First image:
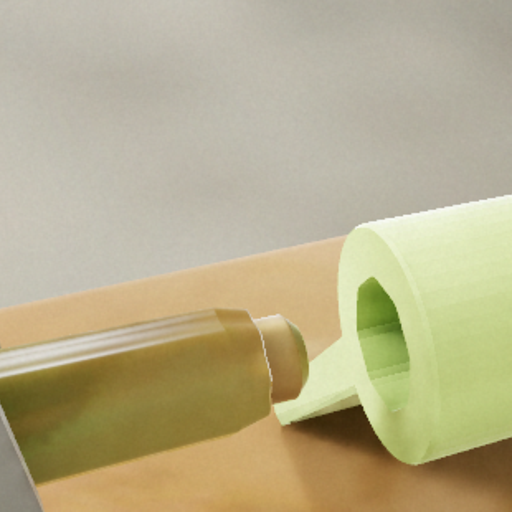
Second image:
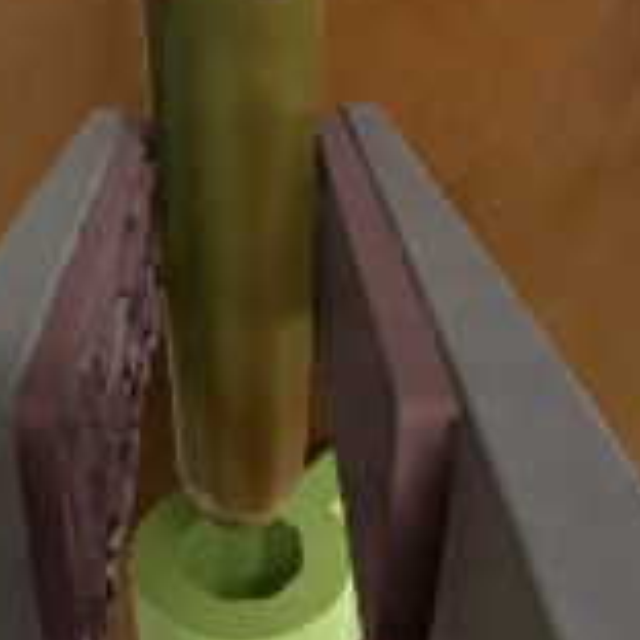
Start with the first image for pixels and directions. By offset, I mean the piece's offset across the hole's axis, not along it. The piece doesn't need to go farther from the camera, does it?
Yes, it does.

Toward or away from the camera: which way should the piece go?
Away from the camera

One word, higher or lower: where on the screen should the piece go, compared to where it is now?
lower

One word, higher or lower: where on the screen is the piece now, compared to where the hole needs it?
higher
